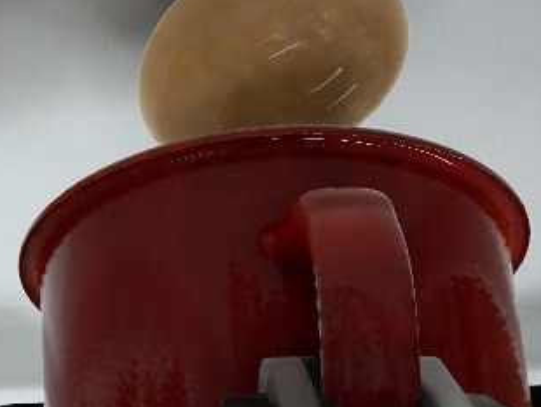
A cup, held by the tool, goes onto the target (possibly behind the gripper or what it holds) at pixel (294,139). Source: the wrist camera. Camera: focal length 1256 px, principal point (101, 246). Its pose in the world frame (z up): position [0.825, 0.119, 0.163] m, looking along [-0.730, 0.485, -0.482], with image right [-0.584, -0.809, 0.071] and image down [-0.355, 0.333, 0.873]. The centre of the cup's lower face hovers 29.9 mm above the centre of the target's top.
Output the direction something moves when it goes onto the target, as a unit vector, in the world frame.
[0.00, 0.00, -1.00]
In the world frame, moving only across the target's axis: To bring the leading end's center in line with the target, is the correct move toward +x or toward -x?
-x
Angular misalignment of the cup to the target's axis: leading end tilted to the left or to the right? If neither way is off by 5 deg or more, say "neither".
neither
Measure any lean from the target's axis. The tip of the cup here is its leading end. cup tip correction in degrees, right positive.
-3
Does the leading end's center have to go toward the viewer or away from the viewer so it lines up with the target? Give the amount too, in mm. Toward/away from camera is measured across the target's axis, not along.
10.2 mm away
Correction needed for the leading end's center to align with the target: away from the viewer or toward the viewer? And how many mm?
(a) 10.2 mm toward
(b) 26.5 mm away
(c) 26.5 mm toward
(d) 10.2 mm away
d
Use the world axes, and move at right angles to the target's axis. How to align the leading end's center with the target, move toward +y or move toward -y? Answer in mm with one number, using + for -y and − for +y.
3.9
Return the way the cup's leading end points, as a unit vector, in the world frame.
[-0.01, -0.05, -1.00]
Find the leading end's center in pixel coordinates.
(266, 252)
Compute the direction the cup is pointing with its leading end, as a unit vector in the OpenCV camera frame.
[-0.02, -0.89, 0.46]
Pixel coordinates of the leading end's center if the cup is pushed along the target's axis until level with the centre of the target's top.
(245, 119)
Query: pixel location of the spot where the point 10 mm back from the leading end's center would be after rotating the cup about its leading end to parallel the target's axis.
(273, 301)
